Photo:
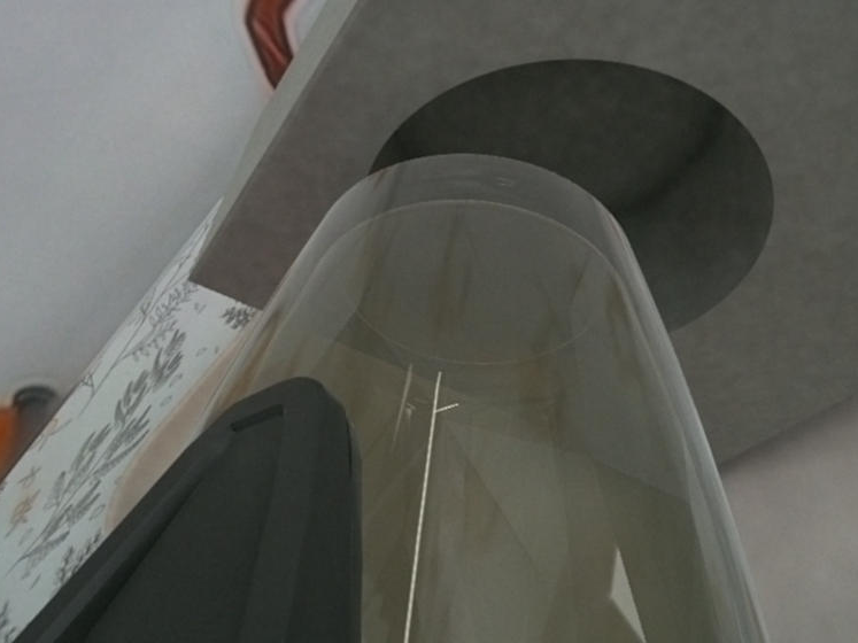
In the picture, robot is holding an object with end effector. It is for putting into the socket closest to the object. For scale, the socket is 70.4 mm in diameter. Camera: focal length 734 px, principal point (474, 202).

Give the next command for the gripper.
Move the object 15 mm right and 3 mm toward the camera. Then guide it straight in.
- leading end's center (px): (472, 276)
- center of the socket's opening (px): (562, 234)
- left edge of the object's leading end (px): (317, 273)
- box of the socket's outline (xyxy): [361, 59, 773, 354]
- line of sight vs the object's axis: 47°
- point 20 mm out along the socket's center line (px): (568, 325)
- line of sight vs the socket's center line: 45°
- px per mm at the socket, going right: 5.8
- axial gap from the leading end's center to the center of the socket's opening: 7 mm
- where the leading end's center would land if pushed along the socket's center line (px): (474, 245)
